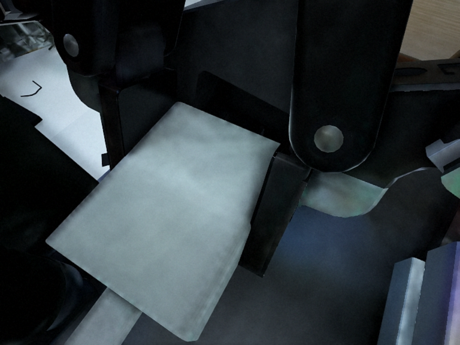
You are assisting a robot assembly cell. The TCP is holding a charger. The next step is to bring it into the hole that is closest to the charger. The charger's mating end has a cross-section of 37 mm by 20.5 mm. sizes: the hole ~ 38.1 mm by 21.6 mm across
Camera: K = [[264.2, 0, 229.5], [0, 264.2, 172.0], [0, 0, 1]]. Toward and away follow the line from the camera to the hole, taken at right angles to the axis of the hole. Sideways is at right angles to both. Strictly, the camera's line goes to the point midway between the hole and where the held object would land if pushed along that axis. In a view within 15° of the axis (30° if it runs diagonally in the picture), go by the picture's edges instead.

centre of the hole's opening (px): (244, 123)
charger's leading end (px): (243, 124)
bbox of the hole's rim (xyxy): [192, 66, 313, 173]
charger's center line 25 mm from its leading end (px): (201, 185)
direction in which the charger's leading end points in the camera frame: [0.49, -0.74, 0.45]
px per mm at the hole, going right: 3.1
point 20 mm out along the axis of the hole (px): (211, 160)
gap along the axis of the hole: 1 mm
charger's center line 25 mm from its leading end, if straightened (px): (199, 173)
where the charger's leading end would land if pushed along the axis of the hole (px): (245, 123)
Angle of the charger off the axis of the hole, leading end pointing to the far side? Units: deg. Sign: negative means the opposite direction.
-10.7
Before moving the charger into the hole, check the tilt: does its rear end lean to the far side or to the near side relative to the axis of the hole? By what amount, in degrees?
10.7° to the far side
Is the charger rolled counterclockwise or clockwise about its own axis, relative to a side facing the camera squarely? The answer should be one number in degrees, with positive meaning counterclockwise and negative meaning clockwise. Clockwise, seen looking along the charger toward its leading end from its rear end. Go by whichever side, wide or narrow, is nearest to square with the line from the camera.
21.3
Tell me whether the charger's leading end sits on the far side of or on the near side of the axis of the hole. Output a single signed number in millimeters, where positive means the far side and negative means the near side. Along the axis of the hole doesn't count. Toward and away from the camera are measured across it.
0
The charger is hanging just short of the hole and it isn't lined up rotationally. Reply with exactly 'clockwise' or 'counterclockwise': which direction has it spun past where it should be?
counterclockwise
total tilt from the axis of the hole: 11.9°
